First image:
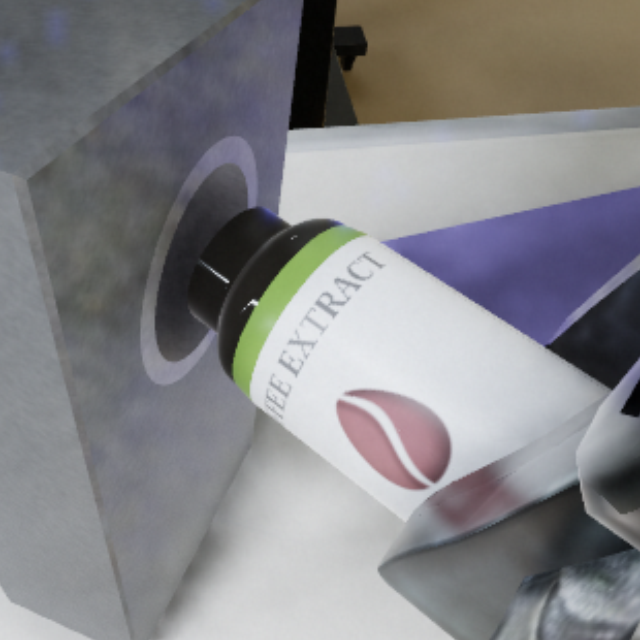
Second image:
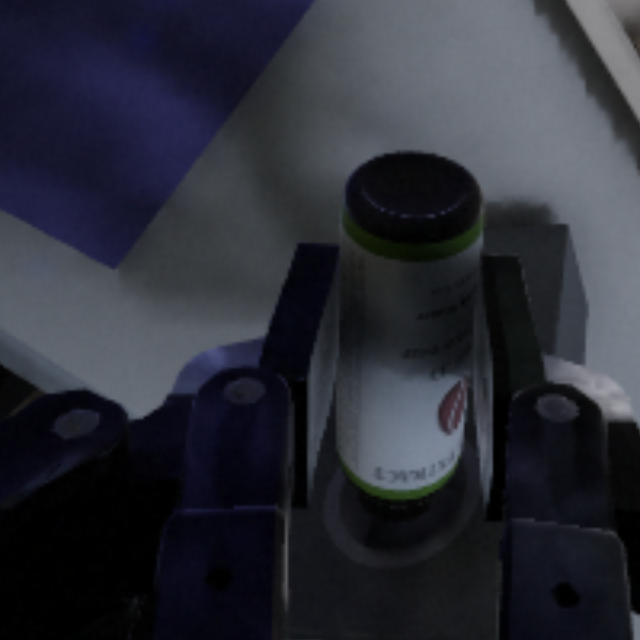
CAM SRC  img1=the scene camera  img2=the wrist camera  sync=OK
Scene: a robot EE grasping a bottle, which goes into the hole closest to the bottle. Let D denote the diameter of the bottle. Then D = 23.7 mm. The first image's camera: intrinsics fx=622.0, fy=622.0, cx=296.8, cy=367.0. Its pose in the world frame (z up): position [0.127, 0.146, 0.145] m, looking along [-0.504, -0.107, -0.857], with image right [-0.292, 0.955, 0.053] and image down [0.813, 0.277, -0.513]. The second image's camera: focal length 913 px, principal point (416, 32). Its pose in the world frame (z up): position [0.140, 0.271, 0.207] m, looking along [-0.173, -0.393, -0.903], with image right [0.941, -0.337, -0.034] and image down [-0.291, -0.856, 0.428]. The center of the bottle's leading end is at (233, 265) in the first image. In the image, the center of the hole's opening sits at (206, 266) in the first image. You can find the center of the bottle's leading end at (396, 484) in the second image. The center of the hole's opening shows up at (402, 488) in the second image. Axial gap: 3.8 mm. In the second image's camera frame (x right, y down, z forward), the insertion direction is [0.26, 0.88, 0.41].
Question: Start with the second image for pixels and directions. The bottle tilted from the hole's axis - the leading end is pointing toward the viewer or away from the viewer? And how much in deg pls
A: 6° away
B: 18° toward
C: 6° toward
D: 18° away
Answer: A
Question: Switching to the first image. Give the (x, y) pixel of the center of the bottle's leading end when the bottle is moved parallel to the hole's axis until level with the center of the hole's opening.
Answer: (205, 255)
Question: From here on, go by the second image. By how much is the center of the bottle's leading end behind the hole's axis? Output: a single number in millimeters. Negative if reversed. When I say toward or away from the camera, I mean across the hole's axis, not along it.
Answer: -2
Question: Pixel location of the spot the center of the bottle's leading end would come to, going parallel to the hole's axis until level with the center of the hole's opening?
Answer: (401, 497)
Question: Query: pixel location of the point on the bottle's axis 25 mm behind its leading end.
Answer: (402, 389)
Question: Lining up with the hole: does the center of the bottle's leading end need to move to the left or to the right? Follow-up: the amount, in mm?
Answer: 1 mm right
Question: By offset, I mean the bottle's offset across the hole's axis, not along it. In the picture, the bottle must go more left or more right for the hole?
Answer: More right
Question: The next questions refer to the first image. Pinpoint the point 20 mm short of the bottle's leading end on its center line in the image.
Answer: (362, 356)
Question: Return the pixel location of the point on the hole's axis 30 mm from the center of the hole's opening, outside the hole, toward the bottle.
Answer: (431, 345)
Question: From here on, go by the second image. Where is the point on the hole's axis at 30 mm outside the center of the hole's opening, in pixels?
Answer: (359, 379)
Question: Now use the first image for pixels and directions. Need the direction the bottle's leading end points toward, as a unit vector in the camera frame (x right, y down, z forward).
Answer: [-0.77, -0.57, 0.29]
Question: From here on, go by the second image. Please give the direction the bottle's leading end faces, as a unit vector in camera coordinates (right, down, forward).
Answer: [-0.05, 0.90, 0.42]
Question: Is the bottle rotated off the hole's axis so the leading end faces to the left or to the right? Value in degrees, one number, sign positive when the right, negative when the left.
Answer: -17
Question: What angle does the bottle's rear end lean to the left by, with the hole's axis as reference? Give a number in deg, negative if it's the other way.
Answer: -17
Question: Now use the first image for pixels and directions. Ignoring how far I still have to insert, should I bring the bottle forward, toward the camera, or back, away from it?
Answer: I should bring it back.
